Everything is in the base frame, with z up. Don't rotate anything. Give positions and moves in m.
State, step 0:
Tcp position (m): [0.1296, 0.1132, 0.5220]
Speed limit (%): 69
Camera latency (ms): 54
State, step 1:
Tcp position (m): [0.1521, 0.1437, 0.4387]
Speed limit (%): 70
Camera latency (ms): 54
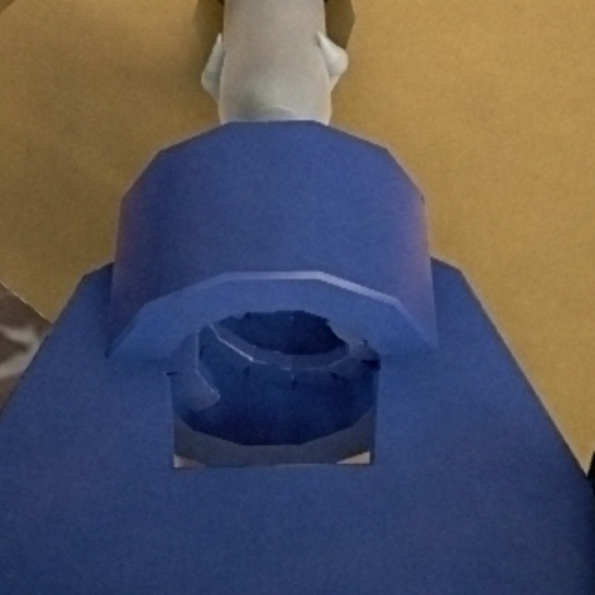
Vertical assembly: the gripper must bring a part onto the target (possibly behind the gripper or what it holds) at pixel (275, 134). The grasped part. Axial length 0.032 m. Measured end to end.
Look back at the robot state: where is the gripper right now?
[0.1521, 0.1437, 0.4387]

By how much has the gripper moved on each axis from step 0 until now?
[0.0225, 0.0305, -0.0833]

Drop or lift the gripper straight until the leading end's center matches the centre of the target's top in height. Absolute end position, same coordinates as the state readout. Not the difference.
[0.1521, 0.1437, 0.4244]
